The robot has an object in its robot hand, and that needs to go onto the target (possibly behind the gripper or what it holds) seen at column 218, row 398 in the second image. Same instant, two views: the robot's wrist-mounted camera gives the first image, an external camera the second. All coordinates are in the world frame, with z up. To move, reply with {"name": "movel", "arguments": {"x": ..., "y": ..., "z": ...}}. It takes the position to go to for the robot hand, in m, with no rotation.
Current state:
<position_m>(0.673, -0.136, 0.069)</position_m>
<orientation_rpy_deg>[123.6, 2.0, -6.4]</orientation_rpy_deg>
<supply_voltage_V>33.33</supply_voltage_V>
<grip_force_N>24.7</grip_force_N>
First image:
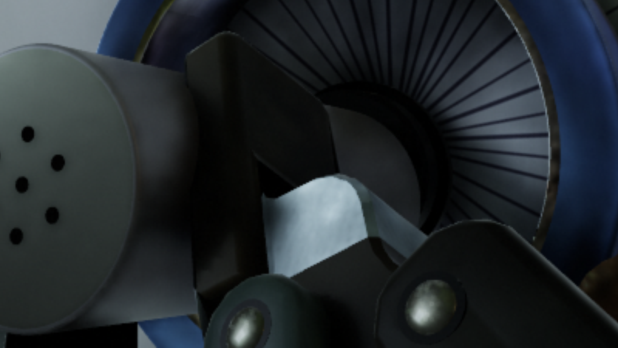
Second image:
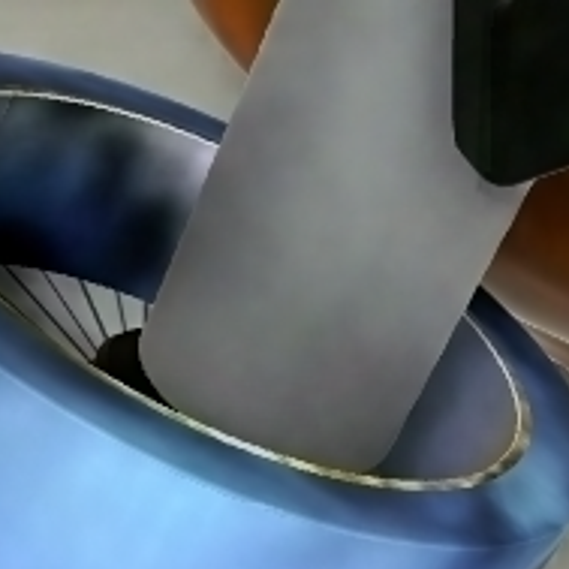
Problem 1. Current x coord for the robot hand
0.673

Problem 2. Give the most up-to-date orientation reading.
[123.6, 2.0, -6.4]

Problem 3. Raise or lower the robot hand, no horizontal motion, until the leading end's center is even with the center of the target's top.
{"name": "movel", "arguments": {"x": 0.673, "y": -0.136, "z": 0.065}}
